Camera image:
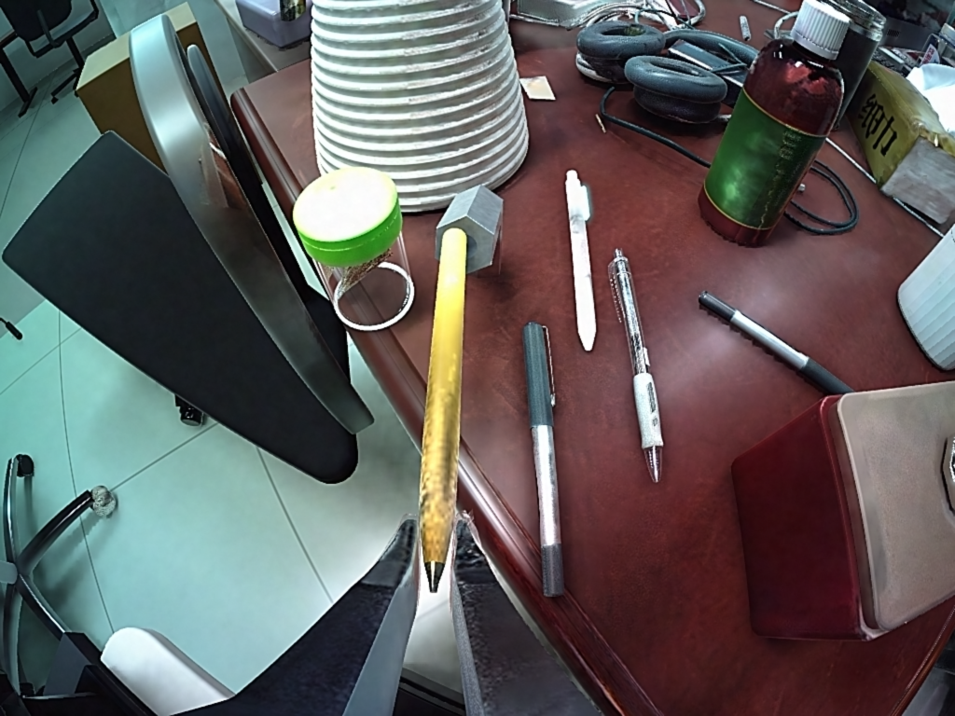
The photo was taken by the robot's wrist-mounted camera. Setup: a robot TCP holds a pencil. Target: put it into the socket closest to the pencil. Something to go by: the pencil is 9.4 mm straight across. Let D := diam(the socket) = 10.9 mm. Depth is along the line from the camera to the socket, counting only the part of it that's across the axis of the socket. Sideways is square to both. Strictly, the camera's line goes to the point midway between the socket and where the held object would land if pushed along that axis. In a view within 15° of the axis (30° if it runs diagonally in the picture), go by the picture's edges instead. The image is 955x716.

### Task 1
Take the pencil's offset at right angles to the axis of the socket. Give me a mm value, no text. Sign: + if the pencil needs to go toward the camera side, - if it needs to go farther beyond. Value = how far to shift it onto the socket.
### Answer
-3.0

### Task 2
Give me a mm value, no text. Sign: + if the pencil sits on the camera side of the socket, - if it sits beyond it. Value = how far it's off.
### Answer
3.0

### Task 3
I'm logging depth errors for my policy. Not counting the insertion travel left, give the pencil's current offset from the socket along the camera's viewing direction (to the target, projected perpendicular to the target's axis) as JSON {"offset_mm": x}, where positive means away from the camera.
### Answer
{"offset_mm": -3.0}

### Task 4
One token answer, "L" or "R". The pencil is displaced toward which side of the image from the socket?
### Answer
L

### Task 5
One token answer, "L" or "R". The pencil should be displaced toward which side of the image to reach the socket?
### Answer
R

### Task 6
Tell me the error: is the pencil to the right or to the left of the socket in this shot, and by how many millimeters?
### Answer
To the left, 4.7 millimeters

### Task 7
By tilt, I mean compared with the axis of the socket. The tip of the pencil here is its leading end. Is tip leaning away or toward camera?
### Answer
toward

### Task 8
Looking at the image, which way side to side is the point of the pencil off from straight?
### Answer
Left

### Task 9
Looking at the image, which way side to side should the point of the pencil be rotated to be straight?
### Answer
Right

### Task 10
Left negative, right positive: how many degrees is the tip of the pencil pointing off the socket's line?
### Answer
-10.6°
